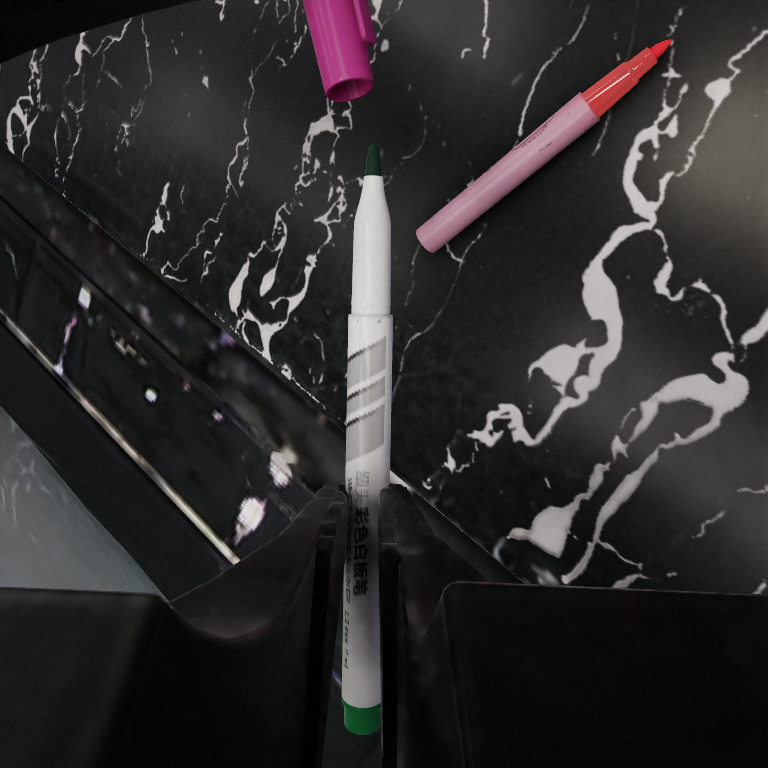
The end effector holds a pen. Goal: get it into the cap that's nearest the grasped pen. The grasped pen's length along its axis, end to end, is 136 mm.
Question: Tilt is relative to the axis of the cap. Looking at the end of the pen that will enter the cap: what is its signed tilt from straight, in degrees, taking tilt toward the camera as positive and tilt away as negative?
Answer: 7°
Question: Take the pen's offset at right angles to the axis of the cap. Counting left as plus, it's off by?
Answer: -2 mm
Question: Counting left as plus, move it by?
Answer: 2 mm
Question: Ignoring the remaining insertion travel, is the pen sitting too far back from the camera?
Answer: No.
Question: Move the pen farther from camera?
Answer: Yes
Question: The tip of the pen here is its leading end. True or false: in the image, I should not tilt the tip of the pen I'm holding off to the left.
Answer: False
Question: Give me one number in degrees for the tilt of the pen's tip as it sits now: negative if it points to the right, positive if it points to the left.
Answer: -15°
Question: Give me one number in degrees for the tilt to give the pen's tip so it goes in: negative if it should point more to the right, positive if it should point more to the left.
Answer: +15°
